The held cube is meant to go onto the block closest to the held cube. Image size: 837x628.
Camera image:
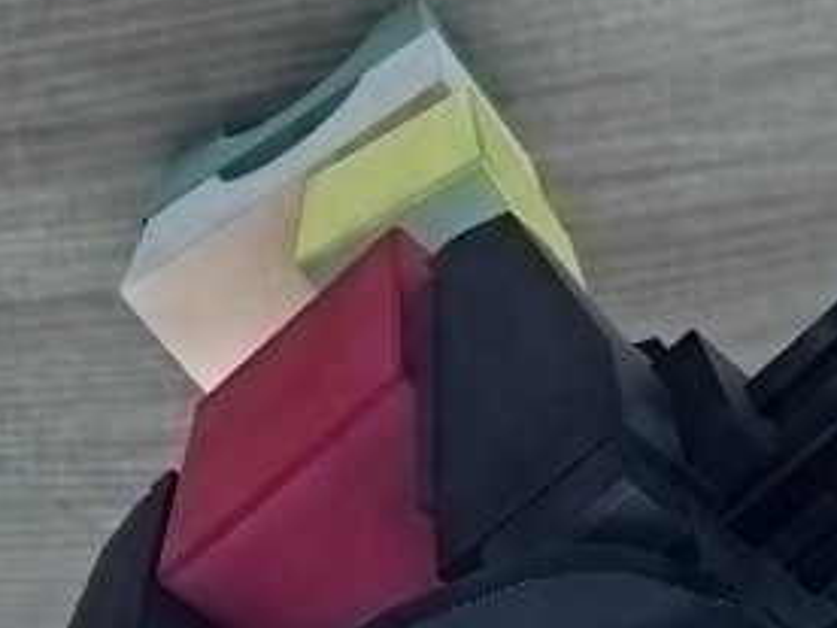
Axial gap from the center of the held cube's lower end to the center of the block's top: 33.1 mm
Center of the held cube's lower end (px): [392, 399]
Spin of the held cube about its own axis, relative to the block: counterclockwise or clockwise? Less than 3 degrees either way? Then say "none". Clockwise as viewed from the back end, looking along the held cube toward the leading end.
Counterclockwise
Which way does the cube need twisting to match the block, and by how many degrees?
Clockwise, 14°
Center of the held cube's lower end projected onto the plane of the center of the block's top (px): [388, 265]
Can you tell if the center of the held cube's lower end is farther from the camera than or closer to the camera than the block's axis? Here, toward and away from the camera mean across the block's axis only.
Closer
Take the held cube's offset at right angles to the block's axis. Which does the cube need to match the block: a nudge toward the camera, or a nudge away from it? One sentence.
It needs a nudge away from the camera.
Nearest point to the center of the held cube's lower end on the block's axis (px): [464, 439]
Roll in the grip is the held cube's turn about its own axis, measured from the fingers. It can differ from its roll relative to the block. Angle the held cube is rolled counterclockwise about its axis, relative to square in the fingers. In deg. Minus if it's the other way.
0
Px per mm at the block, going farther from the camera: 6.9
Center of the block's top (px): [447, 300]
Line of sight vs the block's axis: 27 degrees
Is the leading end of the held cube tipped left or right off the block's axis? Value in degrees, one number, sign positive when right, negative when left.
0
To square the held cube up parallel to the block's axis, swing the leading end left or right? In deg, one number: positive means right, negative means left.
0
